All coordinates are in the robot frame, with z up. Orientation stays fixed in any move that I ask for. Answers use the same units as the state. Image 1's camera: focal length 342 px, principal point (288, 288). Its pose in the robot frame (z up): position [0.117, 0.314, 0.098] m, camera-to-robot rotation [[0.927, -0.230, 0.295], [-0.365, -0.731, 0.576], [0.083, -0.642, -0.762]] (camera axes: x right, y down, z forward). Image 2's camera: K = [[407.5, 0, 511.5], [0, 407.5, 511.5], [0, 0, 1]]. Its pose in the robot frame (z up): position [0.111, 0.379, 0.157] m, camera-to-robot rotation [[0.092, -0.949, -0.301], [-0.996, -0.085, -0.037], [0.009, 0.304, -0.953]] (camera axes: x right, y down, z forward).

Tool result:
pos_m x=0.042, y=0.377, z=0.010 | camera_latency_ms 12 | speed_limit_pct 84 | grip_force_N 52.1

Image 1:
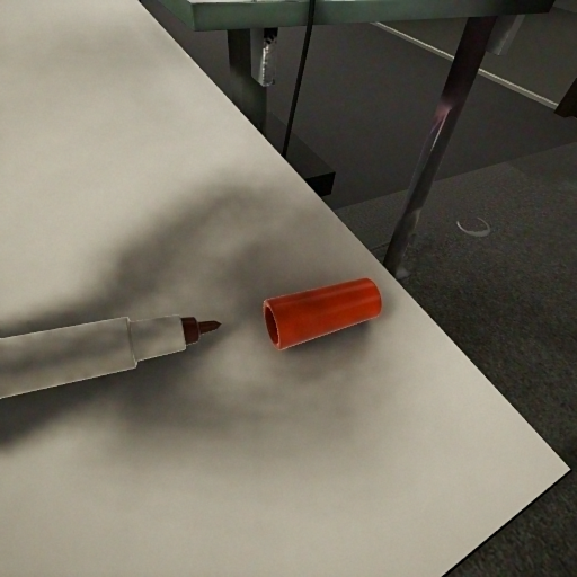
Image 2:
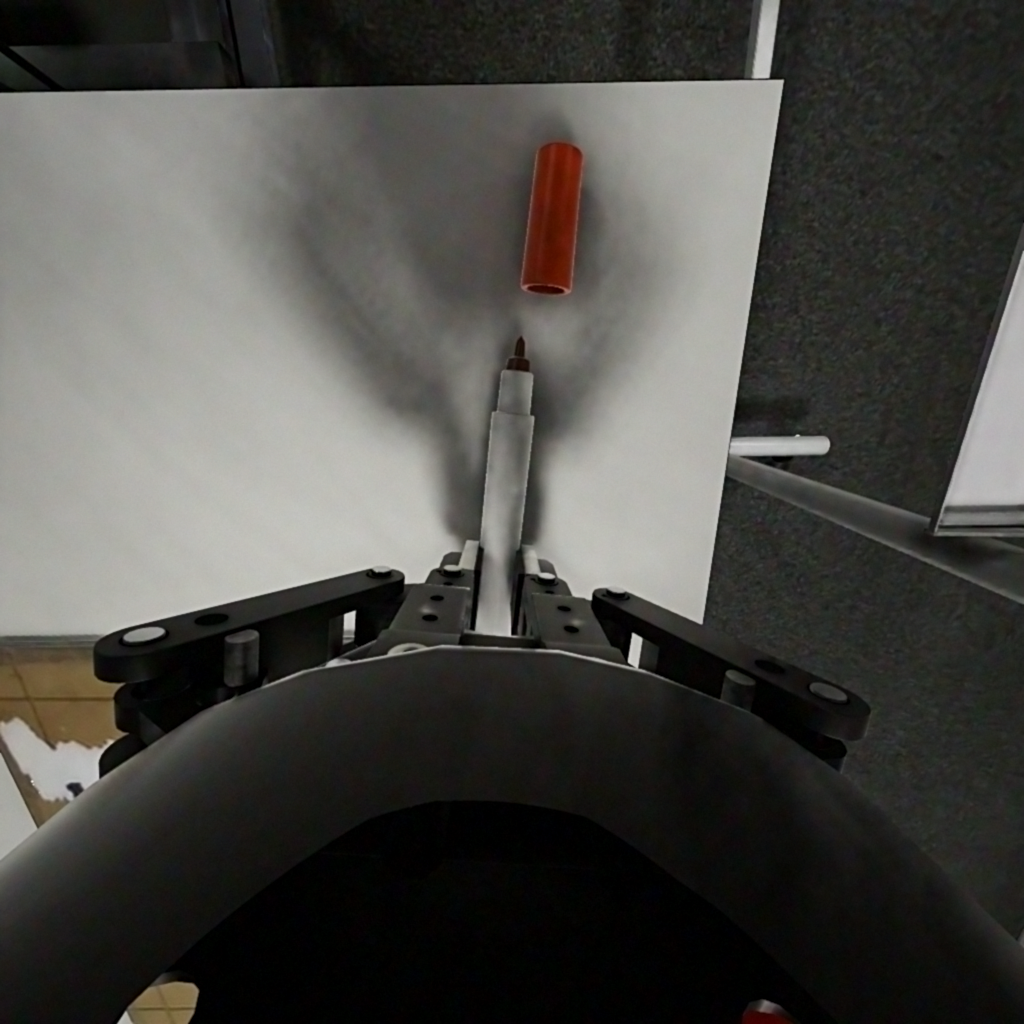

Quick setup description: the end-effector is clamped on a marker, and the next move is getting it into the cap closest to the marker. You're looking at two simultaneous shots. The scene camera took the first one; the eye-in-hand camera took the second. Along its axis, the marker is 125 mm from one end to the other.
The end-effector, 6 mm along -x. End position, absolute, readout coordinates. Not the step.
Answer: x=0.036, y=0.377, z=0.010
